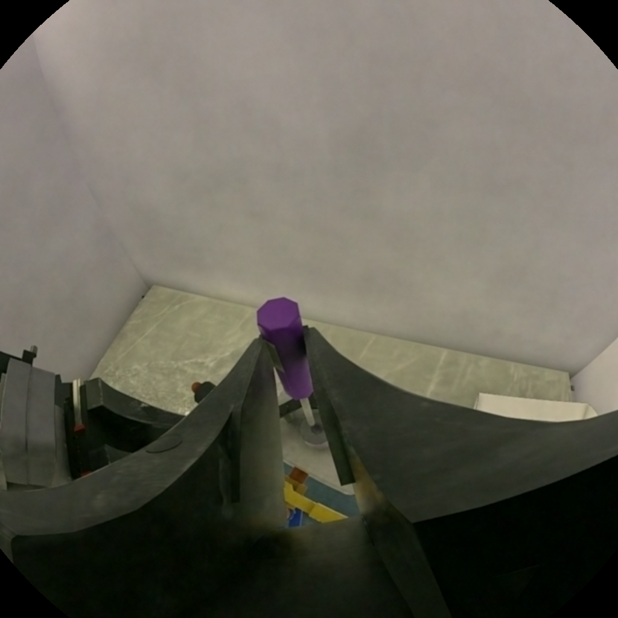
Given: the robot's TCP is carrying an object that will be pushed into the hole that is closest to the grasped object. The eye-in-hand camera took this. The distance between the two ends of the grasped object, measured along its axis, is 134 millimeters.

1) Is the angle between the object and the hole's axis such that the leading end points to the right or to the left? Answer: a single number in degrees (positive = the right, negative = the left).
1
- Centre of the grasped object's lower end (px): (312, 424)

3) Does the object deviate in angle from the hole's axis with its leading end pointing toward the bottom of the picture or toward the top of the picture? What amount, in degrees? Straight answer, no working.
Down, 3°
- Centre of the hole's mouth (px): (316, 428)
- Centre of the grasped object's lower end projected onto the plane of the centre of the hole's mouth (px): (312, 426)
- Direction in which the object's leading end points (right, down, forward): [0.11, 0.67, 0.73]
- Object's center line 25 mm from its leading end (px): (308, 413)

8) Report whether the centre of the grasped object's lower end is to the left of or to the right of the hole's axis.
Left

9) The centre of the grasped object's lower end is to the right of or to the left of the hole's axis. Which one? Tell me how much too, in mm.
Left, 3.1 mm

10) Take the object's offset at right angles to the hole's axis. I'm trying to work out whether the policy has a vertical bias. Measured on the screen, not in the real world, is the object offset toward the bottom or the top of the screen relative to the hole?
Top

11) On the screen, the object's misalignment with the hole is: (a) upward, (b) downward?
(a) upward
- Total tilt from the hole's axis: 3°
